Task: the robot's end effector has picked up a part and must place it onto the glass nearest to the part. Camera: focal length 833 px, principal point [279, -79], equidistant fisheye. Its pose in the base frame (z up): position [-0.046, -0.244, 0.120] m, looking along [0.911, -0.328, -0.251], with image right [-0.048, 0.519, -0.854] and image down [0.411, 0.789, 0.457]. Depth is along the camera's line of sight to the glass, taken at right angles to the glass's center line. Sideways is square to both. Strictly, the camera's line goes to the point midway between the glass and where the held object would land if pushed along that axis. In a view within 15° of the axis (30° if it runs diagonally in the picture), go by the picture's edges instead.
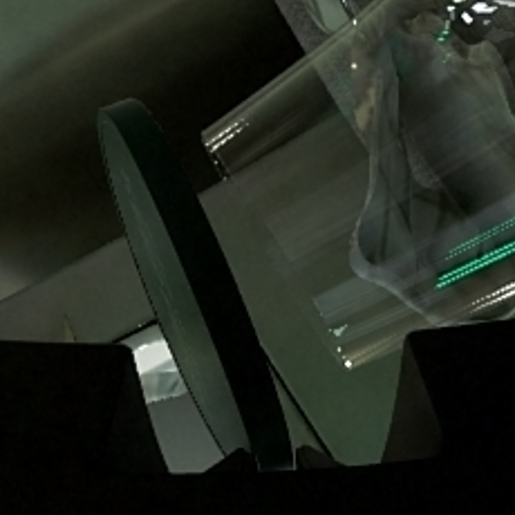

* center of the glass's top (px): [271, 254]
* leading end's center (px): [199, 294]
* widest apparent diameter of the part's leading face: 416 px
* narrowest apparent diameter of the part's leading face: 62 px
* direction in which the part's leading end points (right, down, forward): [0.90, -0.25, 0.37]
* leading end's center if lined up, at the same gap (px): [205, 291]
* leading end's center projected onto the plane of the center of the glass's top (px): [276, 250]
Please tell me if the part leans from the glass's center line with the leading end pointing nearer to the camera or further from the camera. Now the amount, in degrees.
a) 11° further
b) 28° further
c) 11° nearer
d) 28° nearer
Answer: a
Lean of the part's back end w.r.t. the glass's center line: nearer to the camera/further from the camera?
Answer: nearer
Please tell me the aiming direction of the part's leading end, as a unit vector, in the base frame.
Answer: [0.19, 0.15, -0.97]
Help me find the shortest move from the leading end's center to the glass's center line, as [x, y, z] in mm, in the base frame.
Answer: [30.8, 0.1, 0.0]
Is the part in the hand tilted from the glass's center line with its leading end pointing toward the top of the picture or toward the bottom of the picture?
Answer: down
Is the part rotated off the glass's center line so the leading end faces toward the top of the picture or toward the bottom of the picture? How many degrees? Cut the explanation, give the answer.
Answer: down, 9°
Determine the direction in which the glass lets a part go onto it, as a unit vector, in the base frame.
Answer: [0.00, 0.00, -1.00]
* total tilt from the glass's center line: 14°
